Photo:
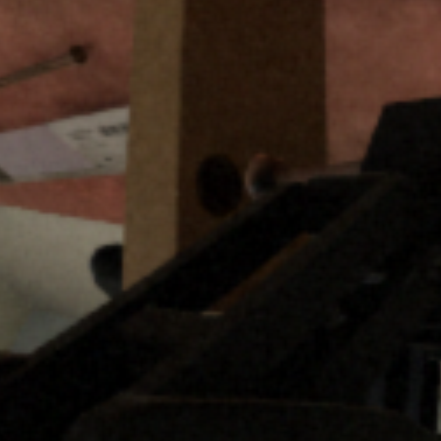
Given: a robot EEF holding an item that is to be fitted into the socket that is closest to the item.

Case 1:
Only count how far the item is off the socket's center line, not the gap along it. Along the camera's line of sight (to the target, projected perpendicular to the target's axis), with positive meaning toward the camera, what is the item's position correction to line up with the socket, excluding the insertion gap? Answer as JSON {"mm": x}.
{"mm": -7.7}
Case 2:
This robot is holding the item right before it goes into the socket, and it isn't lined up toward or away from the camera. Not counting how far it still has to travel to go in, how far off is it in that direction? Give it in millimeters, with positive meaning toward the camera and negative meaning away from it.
+7.7 mm
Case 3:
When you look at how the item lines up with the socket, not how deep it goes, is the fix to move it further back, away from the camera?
Yes
